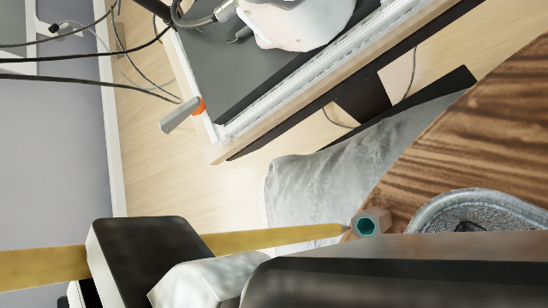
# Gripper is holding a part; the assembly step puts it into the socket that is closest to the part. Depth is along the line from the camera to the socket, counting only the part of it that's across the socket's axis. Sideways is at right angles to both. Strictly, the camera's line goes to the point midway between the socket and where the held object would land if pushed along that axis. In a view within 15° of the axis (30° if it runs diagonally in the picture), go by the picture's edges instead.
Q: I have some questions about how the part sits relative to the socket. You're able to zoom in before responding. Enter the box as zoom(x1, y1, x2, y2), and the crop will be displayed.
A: zoom(310, 170, 410, 270)
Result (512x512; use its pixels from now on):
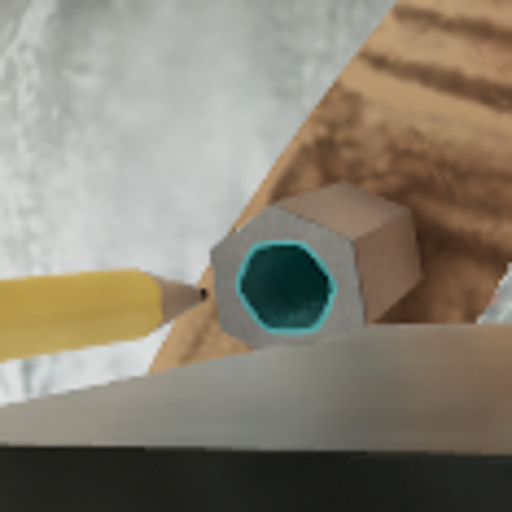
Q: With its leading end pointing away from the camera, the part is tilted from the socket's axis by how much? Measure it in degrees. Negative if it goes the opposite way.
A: -7
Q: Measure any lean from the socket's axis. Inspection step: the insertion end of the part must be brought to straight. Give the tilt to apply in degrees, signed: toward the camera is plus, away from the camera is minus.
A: -7°
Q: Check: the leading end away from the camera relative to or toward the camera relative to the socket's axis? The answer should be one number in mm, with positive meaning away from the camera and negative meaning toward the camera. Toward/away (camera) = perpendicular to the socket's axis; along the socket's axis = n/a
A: 8
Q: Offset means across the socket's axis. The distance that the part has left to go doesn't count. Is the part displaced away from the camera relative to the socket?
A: Yes
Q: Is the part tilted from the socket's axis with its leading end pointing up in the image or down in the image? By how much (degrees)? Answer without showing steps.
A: 7 degrees down
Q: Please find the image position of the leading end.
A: (204,294)
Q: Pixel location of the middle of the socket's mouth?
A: (285,287)
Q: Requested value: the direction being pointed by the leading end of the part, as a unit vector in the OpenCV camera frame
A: [0.64, 0.15, 0.76]
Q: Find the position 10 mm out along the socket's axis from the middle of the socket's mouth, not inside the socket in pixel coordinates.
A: (264,298)
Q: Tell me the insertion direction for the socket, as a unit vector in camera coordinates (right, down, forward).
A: [0.50, 0.11, 0.86]
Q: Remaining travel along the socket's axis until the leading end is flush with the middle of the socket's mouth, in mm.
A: Unclear from nearly end-on: about 0 to 12 mm. A side view would help.
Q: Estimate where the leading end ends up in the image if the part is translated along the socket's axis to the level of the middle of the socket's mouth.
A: (207,293)
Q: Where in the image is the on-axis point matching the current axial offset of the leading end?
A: (282,288)
